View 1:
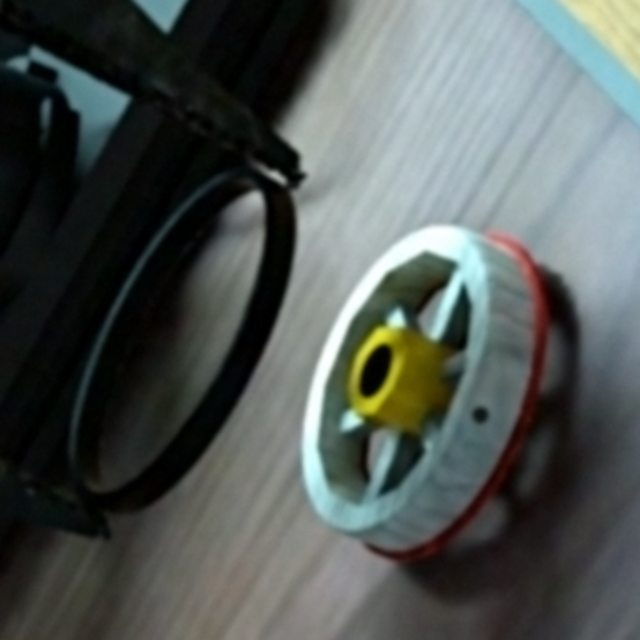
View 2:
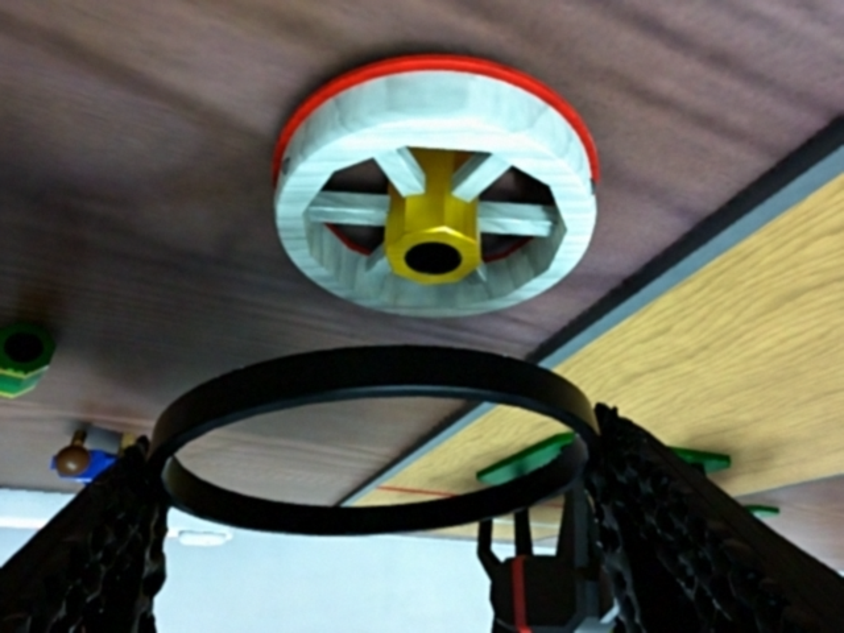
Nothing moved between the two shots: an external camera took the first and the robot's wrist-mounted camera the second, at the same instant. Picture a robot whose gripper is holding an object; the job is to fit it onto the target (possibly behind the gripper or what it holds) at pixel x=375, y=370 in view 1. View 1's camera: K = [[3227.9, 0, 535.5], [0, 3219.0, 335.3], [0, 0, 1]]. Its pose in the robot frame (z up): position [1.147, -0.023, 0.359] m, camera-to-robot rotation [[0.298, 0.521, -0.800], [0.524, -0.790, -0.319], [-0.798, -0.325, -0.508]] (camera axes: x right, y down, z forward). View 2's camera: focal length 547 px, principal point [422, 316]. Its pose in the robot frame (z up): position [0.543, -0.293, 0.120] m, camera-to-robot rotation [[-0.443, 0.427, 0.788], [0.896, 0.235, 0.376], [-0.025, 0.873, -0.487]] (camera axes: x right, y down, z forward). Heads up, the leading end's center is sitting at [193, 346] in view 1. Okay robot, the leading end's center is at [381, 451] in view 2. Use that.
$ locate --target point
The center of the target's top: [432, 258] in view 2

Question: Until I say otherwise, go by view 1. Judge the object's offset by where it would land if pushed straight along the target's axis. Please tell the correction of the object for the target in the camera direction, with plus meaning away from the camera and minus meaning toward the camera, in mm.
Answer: +1.6 mm
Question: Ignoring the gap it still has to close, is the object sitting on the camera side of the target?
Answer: Yes
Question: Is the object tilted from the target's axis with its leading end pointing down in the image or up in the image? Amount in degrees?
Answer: 5° down
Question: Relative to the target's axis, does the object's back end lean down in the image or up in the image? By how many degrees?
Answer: 5° up
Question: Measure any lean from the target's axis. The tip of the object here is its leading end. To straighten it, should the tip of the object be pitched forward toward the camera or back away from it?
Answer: The tip should be pitched back away from the camera.
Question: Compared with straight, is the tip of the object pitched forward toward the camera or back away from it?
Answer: The tip is pitched forward toward the camera.
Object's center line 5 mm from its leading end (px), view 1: [171, 335]
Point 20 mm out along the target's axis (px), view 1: [291, 338]
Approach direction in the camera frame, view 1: [0.80, 0.32, 0.51]
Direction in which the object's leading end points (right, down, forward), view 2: [-0.07, -0.83, 0.56]
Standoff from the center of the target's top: 39.8 mm
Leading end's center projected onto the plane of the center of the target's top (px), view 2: [392, 261]
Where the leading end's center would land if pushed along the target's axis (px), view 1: [363, 410]
